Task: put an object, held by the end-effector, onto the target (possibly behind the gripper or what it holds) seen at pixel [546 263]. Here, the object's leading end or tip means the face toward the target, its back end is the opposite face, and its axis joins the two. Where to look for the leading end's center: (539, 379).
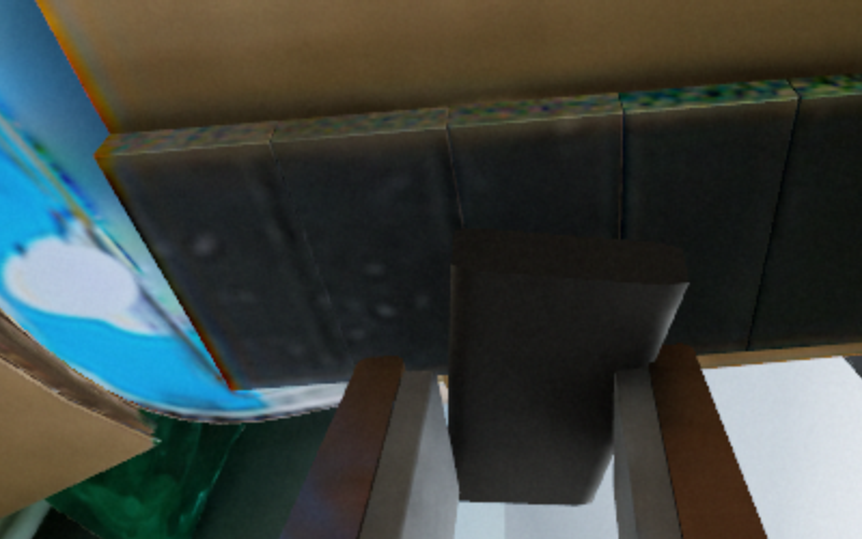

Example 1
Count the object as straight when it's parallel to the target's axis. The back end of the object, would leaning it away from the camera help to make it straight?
No

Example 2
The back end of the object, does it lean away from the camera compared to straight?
Yes

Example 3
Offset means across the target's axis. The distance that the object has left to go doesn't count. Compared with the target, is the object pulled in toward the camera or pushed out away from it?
Pulled in

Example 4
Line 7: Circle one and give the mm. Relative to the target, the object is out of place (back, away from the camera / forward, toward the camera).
Forward, toward the camera, 2.8 mm

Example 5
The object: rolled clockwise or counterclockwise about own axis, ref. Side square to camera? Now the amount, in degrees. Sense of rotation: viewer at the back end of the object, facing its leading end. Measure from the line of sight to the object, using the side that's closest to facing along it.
7 deg clockwise

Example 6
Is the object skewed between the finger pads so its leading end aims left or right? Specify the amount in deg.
0 deg

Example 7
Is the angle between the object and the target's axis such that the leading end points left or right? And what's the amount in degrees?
3 deg right

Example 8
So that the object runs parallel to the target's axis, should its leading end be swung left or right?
left

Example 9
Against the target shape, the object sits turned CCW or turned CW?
CW

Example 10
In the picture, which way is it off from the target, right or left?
left

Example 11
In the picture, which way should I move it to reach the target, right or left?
right

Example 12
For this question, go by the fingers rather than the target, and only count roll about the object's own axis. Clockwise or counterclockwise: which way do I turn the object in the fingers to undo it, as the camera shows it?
counterclockwise

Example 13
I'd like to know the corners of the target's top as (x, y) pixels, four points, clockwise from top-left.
(444, 124), (625, 109), (619, 362), (488, 373)

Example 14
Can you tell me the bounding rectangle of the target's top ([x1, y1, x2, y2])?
[444, 109, 625, 373]

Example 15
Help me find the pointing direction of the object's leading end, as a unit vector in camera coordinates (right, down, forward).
[-0.02, -0.80, 0.59]

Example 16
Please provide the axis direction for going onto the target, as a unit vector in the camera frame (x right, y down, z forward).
[-0.06, -0.71, 0.71]

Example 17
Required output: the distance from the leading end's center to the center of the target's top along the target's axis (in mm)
23.0

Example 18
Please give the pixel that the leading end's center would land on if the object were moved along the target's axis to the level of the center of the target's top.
(529, 247)
